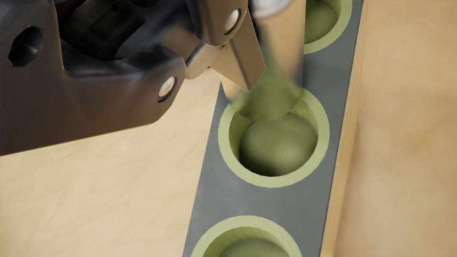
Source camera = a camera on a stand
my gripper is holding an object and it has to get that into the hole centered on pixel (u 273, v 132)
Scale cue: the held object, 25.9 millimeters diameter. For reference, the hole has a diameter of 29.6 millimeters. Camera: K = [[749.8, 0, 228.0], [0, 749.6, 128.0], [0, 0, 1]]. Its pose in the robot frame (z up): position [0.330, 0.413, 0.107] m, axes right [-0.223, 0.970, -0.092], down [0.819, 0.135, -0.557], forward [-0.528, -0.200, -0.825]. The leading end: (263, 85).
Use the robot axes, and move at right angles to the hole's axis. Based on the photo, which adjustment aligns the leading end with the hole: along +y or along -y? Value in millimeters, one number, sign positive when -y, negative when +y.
-6.0
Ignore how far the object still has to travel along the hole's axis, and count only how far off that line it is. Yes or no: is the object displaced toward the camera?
No
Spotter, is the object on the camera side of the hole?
No
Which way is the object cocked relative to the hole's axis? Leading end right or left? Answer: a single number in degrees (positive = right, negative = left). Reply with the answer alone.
-3
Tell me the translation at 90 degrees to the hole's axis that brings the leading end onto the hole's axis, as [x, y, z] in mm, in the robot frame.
[14.8, 6.0, -4.5]
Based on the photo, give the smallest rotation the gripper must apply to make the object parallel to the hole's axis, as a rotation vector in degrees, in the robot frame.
[4, -2, -1]
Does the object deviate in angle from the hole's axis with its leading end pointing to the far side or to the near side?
far side
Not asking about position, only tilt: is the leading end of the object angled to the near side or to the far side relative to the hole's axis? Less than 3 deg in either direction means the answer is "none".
far side
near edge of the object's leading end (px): (274, 120)
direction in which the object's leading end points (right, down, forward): [0.08, 0.25, 0.97]
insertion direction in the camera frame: [0.15, 0.30, 0.94]
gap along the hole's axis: 1.5 mm
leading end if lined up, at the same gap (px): (272, 131)
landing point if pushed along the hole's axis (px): (263, 87)
